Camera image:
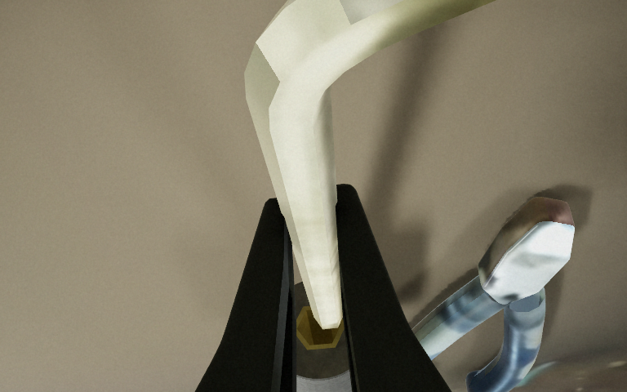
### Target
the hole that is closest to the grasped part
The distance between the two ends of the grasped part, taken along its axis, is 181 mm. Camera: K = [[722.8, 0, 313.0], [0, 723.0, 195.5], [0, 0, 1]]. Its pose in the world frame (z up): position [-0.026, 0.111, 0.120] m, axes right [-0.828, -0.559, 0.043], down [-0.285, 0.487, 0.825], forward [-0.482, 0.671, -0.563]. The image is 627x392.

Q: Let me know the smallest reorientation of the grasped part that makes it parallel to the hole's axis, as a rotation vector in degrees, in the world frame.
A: [12, 10, 1]
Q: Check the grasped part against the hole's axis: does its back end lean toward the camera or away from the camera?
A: Toward
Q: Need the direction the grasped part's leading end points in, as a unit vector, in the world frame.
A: [-0.59, 0.76, -0.27]
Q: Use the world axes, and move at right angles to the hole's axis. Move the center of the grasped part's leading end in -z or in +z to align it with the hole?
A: +z
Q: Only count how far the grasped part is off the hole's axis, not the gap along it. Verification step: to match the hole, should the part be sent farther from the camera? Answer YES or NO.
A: NO
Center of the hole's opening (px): (319, 326)
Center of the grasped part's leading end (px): (328, 315)
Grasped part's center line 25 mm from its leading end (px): (326, 300)
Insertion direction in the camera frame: [0.09, 0.56, 0.83]
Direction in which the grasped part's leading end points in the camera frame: [0.05, 0.32, 0.95]
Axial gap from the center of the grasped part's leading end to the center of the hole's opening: 2 mm
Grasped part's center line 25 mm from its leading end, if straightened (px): (322, 278)
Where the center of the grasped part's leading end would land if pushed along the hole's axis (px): (329, 318)
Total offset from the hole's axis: 4 mm
